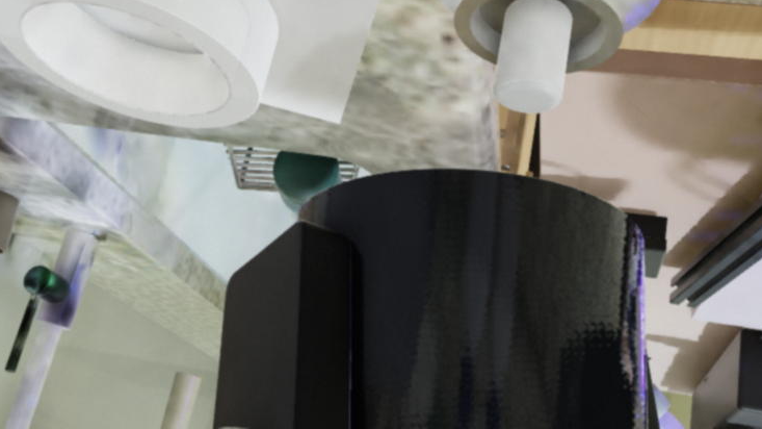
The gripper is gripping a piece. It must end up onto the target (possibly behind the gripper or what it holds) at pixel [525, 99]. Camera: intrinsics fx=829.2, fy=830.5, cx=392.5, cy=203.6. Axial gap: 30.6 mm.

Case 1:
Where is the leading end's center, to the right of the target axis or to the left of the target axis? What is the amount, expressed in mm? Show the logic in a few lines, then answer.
Leading end at (465, 244), target at (525, 99)
Gap along the axis ≈ 30.6 mm
Pushed straight on, it lands at (495, 70)
Its miss has a component of 34.1 px to the left
Scale that way ≈ 5.97 px/mm
Offset = 34.1 / 5.97 = 5.7 mm
Answer: Left, 5.7 mm
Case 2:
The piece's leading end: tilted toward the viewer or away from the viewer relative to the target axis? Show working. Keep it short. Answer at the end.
If it were straight, the piece would be seen about 71° from end-on
It's seen about 69° from end-on
Its back end leans 71 - 69 = 2° toward the viewer, so its leading end points away from the viewer
Answer: Away
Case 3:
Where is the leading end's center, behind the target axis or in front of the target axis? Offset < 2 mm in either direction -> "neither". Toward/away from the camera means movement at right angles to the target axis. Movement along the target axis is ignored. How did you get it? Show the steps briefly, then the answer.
Leading end at (465, 244), target at (525, 99)
Gap along the axis ≈ 30.6 mm
Pushed straight on, it lands at (495, 70)
Its miss has a component of 24.2 px toward the viewer
Scale that way ≈ 2.99 px/mm
Offset = 24.2 / 2.99 = 8.1 mm
Answer: In front
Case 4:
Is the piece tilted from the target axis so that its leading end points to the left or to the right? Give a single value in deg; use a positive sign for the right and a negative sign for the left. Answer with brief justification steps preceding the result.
Leading end at (465, 244)
20 mm back along its center line: (457, 375)
If it were straight, that would be at (442, 375)
The difference has a component of 15.0 px to the right
At about 7.04 px/mm, that's 15.0 / 7.04 = 2.1 mm
Its back end leans asin(2.1 / 20) = 6° that way, so its leading end points to the left
Answer: -6
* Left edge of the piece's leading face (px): (296, 232)
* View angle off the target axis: 61°
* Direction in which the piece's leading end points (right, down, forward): [0.09, -0.91, 0.40]
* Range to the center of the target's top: 14.6 cm
